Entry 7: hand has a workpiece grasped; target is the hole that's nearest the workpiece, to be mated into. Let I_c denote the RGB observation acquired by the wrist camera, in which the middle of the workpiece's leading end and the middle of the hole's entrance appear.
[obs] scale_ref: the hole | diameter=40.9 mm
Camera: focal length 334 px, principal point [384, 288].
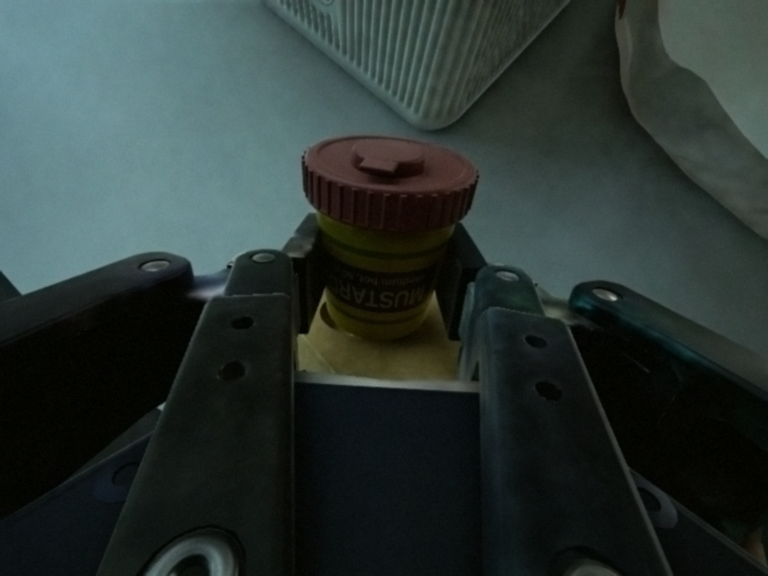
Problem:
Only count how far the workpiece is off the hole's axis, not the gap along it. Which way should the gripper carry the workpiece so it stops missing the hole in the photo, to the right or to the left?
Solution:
It should carry it to the left.

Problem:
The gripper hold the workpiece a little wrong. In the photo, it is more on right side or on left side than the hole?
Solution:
Right side

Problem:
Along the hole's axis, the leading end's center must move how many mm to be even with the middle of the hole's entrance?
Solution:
6 mm

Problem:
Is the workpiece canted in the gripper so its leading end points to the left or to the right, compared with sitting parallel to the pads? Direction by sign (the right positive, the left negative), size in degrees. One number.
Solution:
0

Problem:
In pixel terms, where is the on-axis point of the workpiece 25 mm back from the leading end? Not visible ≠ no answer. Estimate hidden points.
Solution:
[382, 248]

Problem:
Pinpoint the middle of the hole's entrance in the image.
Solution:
[371, 311]

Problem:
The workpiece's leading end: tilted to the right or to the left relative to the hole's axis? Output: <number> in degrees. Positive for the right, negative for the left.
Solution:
-1

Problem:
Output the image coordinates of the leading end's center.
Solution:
[377, 304]

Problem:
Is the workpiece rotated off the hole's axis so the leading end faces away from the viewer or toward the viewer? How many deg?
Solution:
15° away

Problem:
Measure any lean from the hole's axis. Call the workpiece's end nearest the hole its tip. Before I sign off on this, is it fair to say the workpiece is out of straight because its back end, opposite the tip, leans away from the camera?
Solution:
No

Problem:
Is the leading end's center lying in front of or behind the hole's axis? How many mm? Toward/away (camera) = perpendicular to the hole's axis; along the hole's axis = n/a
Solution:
6 mm in front

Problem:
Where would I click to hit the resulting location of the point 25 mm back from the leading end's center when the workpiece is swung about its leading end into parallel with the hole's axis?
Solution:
[381, 240]

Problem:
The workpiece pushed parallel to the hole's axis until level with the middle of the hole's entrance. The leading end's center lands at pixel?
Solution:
[376, 319]

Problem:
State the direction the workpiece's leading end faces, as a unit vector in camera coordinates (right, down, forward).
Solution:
[-0.09, 0.78, 0.62]
